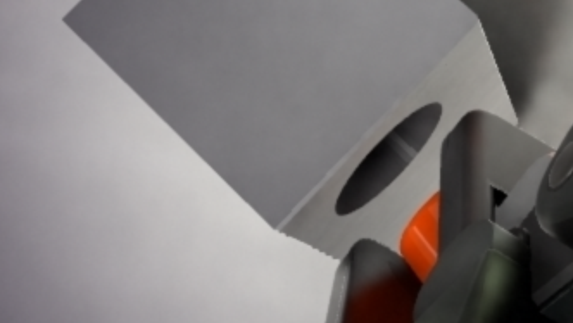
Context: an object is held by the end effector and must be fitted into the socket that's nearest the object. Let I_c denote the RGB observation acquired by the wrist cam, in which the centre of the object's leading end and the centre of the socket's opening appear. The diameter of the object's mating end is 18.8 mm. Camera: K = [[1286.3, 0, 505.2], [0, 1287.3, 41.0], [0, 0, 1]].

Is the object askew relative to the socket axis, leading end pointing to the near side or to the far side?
far side

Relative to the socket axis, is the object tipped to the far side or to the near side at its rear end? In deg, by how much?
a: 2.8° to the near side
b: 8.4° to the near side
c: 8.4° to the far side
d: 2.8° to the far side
b

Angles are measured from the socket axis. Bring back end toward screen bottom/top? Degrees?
Toward screen top, 4.5°

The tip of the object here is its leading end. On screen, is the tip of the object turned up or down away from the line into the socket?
up

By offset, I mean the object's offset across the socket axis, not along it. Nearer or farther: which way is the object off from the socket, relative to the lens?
Nearer

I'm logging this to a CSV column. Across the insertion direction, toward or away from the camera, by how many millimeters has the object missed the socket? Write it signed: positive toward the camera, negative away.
3.0
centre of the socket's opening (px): (389, 159)
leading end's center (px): (447, 210)
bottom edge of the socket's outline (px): (337, 214)
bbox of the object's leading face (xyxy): [397, 165, 495, 255]
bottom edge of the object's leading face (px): (400, 254)
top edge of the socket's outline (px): (441, 104)
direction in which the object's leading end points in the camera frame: [-0.65, -0.65, 0.39]
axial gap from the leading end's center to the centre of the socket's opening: 11.3 mm
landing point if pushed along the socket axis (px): (386, 154)
